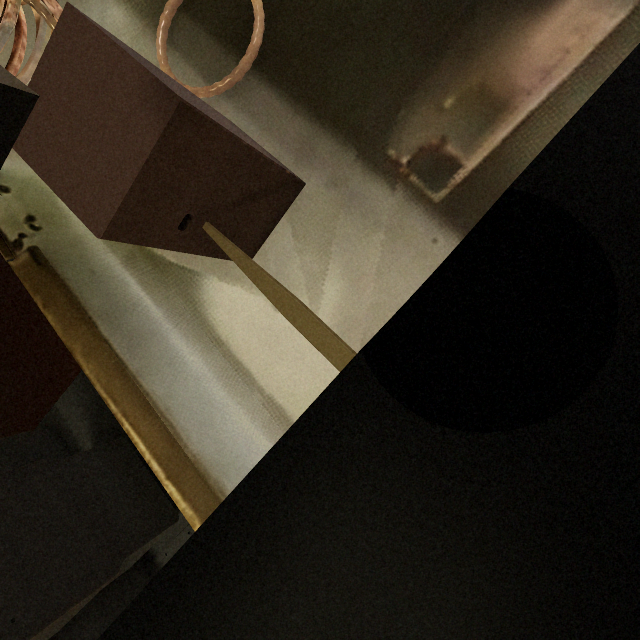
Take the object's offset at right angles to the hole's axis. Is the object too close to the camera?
No.
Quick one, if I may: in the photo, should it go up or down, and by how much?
Down, 4 mm
